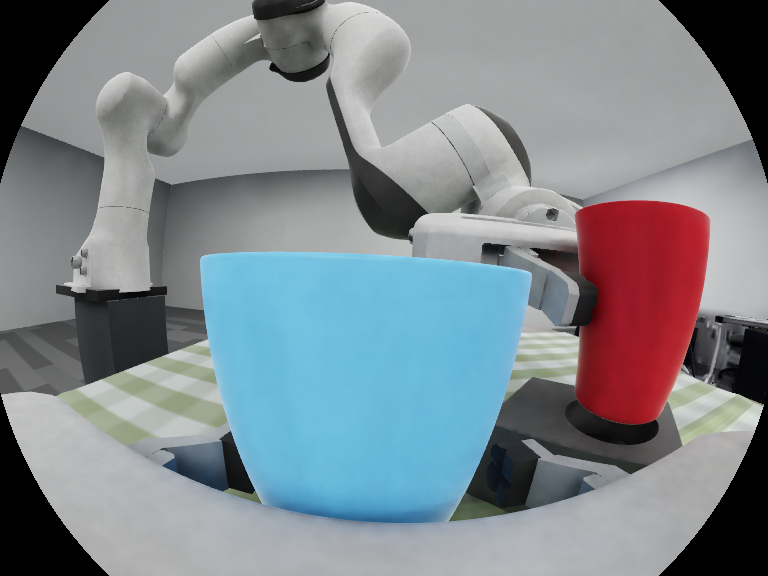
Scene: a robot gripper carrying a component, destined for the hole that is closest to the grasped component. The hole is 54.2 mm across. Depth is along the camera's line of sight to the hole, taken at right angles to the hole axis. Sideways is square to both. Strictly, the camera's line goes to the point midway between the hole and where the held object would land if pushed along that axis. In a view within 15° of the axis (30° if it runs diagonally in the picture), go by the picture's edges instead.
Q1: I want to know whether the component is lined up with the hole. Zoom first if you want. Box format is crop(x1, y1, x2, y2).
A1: crop(408, 170, 768, 530)
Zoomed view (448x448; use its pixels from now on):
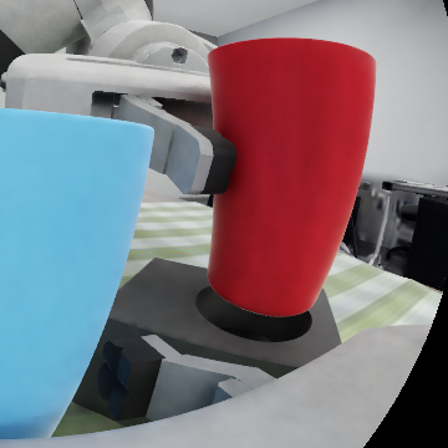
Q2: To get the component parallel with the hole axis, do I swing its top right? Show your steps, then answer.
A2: Lower end at [261, 287]
50 mm back along its center line: [289, 152]
If it were straight, that would be at [284, 152]
The difference has a component of 4.8 px right
At about 2.51 px/mm, that's 4.8 / 2.51 = 1.9 mm
Its top leans asin(1.9 / 50) = 2° that way, so its lower end points left
=> no
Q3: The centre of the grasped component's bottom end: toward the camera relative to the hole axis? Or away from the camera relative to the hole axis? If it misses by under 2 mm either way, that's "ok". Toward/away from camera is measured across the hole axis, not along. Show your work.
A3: Lower end at [261, 287], hole at [254, 308]
Gap along the axis ≈ 11.8 mm
Pushed straight in, it lands at [252, 316]
Its miss has a component of 8.2 px toward the camera
Scale that way ≈ 1.04 px/mm
Offset = 8.2 / 1.04 = 7.9 mm
=> toward
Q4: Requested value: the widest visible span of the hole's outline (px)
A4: 119 px
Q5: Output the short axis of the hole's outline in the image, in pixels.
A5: 55 px
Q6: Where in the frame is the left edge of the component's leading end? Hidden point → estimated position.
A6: [208, 273]
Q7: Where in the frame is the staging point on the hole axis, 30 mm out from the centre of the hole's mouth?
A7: [272, 236]
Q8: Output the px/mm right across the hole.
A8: 2.2
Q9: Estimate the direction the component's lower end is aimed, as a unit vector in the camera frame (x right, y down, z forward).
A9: [-0.04, 0.99, 0.10]
